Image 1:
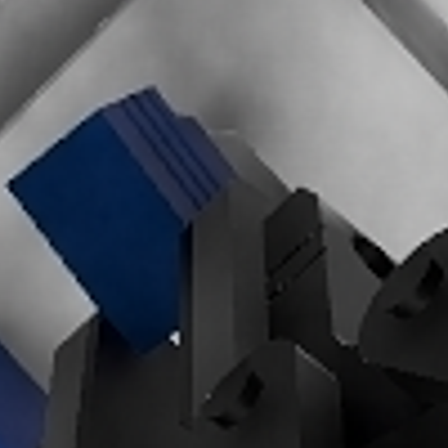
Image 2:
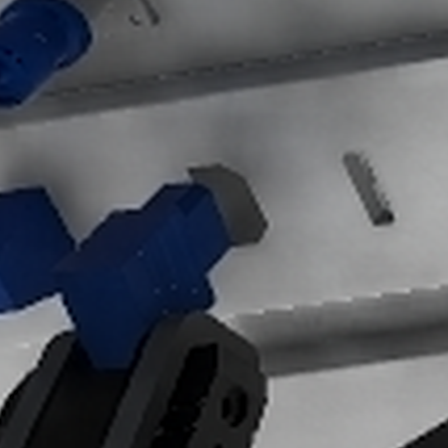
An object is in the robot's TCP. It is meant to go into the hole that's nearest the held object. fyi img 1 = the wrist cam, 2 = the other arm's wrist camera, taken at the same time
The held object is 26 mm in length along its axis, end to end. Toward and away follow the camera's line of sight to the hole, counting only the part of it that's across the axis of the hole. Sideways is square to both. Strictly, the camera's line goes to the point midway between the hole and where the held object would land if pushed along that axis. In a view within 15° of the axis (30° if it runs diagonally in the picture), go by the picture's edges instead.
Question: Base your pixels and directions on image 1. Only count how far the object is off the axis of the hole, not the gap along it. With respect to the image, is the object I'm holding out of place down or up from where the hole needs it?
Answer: up

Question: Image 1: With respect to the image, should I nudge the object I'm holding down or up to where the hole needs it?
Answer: down

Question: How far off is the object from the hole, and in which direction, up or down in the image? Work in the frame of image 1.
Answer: 3.2 mm up

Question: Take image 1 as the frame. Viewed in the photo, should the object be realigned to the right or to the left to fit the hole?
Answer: Right
